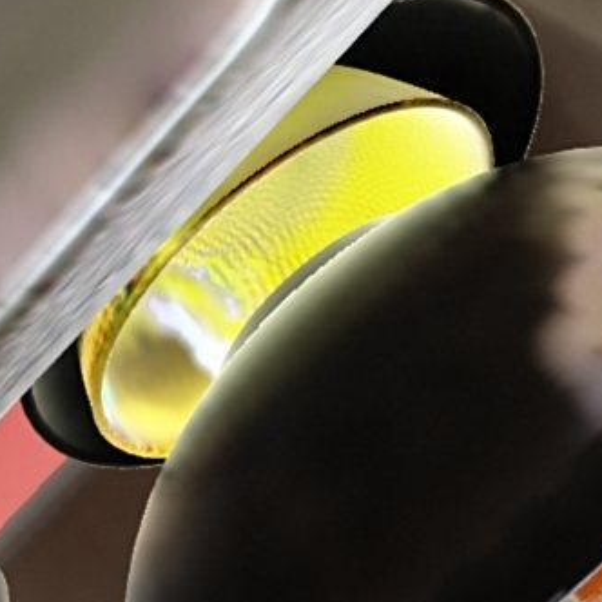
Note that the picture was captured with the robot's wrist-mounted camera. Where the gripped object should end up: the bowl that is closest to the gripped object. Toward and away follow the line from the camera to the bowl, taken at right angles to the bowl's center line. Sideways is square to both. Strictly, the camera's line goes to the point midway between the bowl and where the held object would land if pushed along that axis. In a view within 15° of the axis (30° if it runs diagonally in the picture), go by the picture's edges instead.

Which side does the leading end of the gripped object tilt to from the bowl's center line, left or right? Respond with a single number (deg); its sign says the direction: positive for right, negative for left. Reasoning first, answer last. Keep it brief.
Leading end at (333, 324)
50 mm back along its center line: (490, 492)
If it were straight, that would be at (486, 496)
The difference has a component of 5.6 px right
At about 5.1 px/mm, that's 5.6 / 5.1 = 1.1 mm
Its back end leans asin(1.1 / 50) = 1° that way, so its leading end points left
Final answer: -1
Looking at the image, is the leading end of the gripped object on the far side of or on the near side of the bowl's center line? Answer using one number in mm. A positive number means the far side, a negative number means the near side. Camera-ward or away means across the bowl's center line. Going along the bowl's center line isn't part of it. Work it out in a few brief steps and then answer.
Leading end at (333, 324), bowl at (310, 300)
Gap along the axis ≈ 10.5 mm
Pushed straight in, it lands at (304, 292)
Its miss has a component of 10.5 px to the near side
Scale that way ≈ 1.88 px/mm
Offset = 10.5 / 1.88 = 5.6 mm
Final answer: -5.6
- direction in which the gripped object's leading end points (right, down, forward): [-0.60, -0.60, 0.54]
